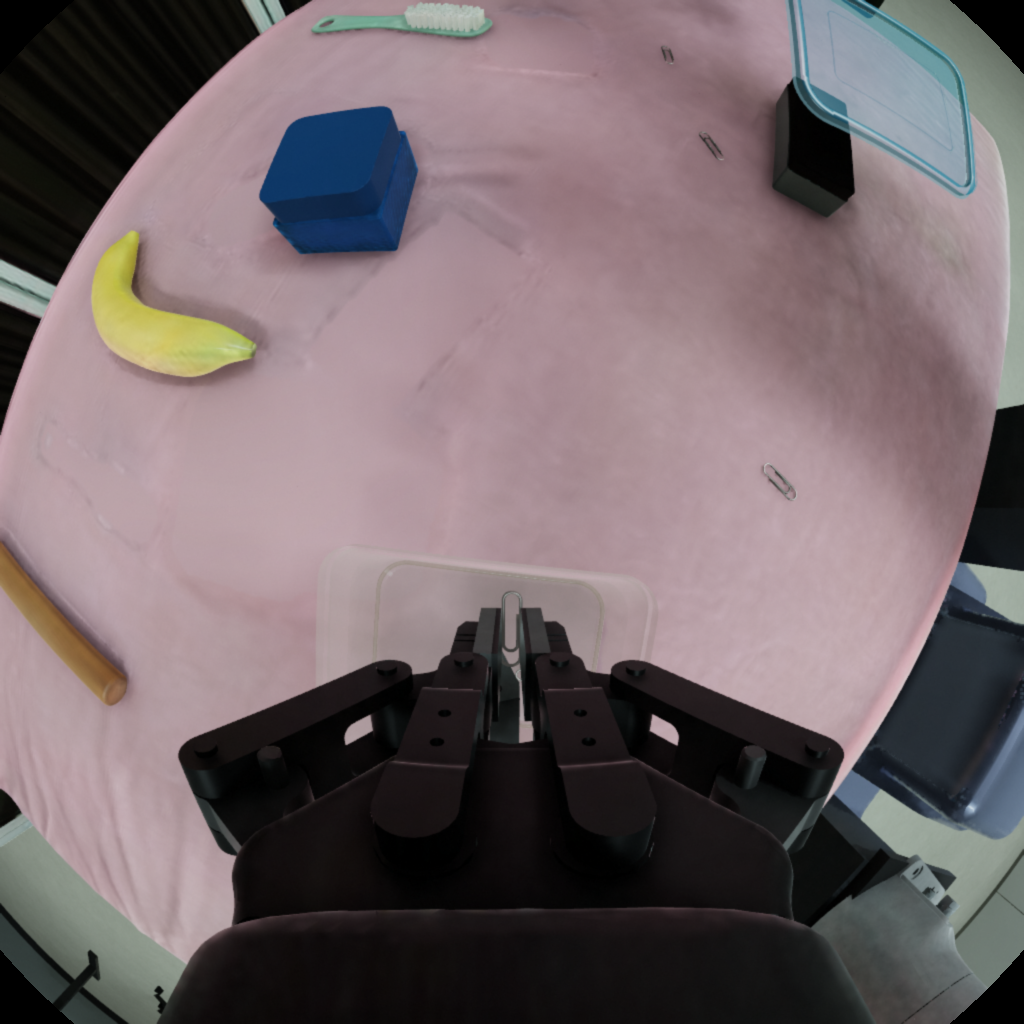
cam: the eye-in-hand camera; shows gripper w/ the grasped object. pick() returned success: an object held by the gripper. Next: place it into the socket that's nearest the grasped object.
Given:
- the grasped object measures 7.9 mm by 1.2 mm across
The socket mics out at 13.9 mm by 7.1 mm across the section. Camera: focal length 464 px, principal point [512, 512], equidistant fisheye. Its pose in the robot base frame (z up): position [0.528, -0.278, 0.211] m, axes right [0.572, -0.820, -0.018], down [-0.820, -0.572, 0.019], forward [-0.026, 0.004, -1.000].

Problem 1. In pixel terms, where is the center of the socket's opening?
[482, 688]

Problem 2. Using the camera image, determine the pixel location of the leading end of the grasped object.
[510, 666]

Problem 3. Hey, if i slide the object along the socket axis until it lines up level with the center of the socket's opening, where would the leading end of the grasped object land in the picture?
[510, 688]

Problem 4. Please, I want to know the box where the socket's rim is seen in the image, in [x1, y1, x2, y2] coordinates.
[462, 684, 501, 692]

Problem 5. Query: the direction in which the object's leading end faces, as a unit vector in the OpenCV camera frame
[0.00, 0.99, 0.15]

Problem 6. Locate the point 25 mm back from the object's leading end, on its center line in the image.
[510, 600]

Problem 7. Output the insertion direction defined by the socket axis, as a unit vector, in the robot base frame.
[-0.83, -0.56, 0.00]

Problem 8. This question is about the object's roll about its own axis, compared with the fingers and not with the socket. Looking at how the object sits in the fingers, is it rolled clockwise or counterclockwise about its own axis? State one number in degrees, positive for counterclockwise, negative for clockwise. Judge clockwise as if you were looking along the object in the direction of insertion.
-6

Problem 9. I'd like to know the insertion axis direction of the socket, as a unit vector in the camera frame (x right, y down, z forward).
[-0.01, 1.00, 0.02]

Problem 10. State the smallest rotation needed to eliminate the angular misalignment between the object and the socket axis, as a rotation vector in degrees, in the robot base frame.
[-4, 6, 0]

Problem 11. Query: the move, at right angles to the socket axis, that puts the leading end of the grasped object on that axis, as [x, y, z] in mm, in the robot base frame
[-5.6, 8.2, 0.5]

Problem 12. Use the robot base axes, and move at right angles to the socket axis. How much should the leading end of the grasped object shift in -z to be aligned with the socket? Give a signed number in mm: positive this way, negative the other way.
0

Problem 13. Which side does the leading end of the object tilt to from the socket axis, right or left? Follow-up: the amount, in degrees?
0°

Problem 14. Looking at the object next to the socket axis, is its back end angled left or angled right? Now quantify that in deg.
0°

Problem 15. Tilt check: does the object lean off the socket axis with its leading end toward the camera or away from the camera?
away

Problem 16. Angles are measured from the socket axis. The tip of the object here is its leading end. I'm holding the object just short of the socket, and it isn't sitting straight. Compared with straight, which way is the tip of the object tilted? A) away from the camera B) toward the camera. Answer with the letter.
A

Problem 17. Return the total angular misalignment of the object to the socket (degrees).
7°
